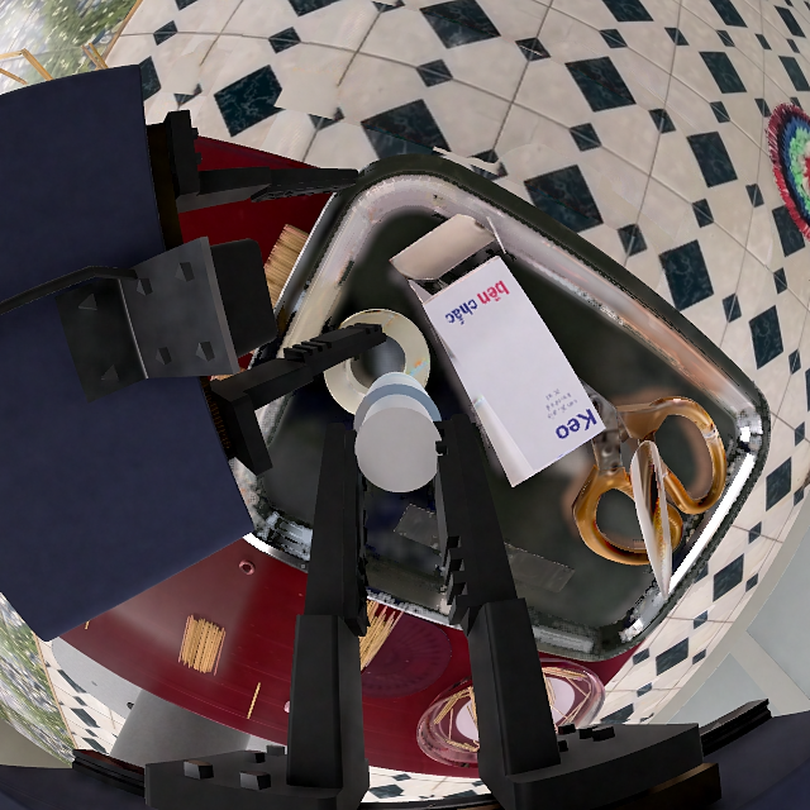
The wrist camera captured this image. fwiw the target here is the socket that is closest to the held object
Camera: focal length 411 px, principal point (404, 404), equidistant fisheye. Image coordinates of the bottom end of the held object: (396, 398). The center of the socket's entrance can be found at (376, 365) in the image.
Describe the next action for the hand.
Tilt the held object's tail end 5.4 degrees down in the image, pivoting on its leading end. Shift the held object 8.8 mm left and 10.7 mm up in the image. Then slide it straight in.
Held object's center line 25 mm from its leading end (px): (397, 407)
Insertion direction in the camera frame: [-0.03, -0.22, 0.97]
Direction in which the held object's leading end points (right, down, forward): [-0.02, -0.13, 0.99]
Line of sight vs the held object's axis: 6.5 degrees
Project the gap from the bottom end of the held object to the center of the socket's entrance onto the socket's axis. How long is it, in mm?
Hard to tell from nearly end-on: probably 4 to 23 mm. A look from the side would settle it.
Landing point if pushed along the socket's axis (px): (396, 389)
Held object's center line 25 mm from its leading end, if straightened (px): (397, 414)
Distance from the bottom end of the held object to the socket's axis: 13.9 mm
